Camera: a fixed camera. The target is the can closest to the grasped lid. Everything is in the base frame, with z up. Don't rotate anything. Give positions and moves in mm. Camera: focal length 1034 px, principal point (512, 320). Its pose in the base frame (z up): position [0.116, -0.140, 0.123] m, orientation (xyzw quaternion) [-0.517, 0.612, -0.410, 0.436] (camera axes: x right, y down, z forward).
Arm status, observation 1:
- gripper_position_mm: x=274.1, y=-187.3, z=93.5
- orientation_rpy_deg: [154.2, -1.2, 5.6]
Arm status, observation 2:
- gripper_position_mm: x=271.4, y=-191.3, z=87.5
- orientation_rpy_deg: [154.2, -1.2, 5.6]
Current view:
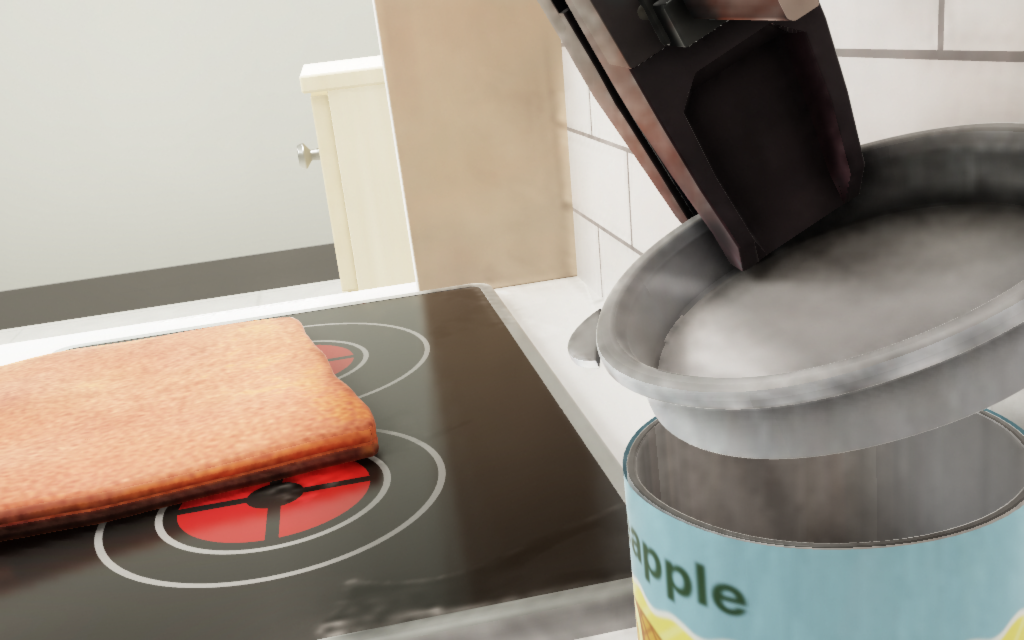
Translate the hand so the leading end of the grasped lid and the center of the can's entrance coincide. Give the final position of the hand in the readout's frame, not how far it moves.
x=295.2, y=-194.4, z=58.1

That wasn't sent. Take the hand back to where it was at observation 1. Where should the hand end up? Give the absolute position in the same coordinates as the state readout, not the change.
x=274.1, y=-187.3, z=93.5
